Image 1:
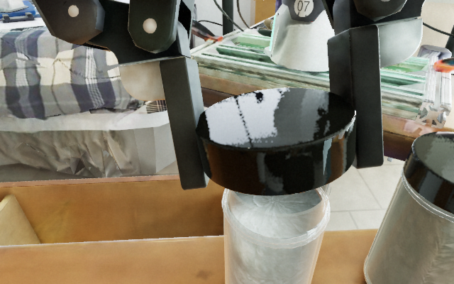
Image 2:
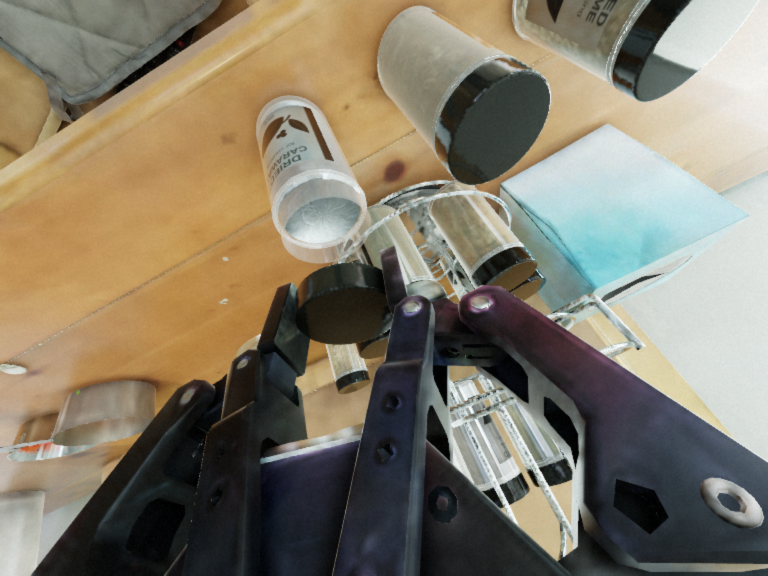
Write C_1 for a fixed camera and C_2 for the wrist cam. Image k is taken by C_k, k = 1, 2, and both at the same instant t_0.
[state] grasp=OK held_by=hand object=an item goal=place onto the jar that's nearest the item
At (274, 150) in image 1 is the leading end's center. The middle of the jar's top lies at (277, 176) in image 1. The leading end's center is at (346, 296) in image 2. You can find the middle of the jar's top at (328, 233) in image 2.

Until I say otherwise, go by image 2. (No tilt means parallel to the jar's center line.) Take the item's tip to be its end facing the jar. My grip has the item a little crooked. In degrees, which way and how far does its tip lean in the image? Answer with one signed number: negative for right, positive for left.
-9°

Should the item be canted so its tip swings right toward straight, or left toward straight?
Left

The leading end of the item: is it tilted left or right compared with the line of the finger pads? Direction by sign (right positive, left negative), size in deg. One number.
0

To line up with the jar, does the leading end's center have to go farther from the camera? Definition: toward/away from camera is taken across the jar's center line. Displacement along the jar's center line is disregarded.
No

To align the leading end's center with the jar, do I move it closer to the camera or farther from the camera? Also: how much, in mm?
16.7 mm closer

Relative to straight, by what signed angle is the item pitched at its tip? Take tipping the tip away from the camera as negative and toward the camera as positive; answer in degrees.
-6°
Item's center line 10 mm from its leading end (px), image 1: (272, 120)
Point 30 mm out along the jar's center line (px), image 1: (285, 107)
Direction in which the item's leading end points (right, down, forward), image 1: [0.15, 0.89, 0.44]
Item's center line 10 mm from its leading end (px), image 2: (348, 315)
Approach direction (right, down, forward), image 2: [-0.34, -0.79, 0.51]
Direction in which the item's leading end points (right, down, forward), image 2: [-0.18, -0.77, 0.61]
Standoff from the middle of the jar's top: 24.2 mm
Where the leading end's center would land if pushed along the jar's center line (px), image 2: (333, 257)
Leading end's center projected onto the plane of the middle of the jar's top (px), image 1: (269, 207)

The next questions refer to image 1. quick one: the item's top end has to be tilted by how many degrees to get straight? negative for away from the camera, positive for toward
+7°

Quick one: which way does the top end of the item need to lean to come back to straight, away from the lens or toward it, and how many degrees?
Toward the lens, 7°

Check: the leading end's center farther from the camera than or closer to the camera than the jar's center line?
Closer

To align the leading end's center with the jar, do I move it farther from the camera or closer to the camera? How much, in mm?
16.6 mm farther
